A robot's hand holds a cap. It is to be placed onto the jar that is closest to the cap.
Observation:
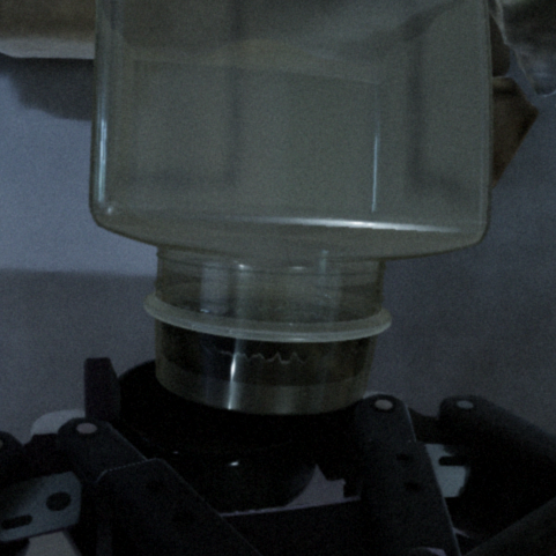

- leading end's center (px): [216, 395]
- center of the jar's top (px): [261, 377]
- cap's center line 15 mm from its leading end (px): [212, 445]
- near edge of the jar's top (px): [262, 415]
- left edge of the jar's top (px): [155, 369]
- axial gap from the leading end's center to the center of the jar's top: 8.6 mm
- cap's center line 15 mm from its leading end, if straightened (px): [211, 449]
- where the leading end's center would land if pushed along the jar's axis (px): [219, 362]

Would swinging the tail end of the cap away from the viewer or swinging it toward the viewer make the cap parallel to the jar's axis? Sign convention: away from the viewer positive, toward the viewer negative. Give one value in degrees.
-9

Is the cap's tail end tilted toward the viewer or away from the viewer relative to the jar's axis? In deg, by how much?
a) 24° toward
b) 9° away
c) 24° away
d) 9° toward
b

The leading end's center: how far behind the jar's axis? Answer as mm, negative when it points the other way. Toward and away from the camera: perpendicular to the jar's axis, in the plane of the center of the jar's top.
10.3

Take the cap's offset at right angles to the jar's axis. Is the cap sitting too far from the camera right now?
Yes
